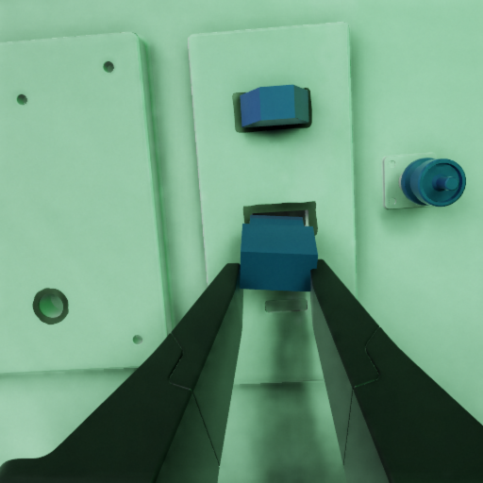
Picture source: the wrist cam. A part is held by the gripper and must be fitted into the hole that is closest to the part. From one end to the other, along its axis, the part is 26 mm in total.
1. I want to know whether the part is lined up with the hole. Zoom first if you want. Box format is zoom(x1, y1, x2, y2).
zoom(220, 180, 350, 310)
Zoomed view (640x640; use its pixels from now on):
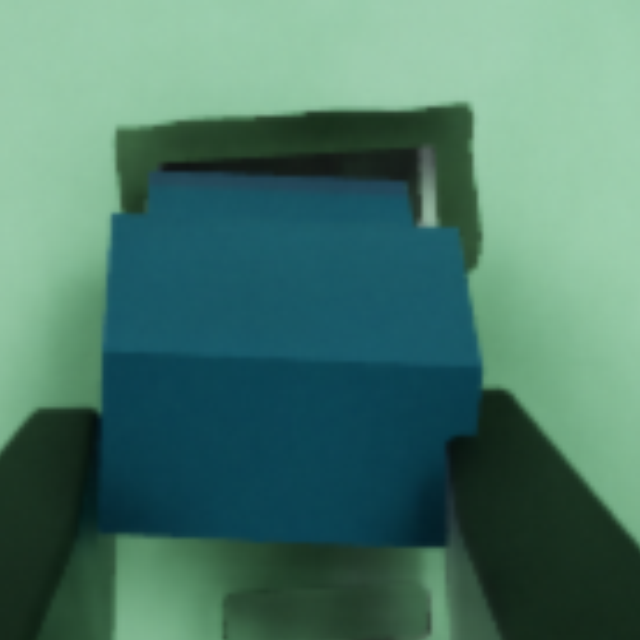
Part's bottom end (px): (274, 229)
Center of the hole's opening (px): (299, 228)
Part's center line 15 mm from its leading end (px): (280, 346)
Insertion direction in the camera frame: [0.04, -0.16, 0.99]
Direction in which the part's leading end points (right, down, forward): [0.04, -0.50, 0.87]
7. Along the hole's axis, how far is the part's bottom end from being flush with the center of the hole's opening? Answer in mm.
Hard to tell when looking along the axis: probably 0 to 15 mm. A look from the side would settle it.
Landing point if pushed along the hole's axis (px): (273, 225)
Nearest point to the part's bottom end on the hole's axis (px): (301, 233)
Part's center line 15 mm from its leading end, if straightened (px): (283, 261)
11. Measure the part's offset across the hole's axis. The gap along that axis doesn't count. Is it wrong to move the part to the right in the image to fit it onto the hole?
No
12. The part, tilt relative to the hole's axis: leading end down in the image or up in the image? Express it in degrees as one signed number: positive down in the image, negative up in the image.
-21
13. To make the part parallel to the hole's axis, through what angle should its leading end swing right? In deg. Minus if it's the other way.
0
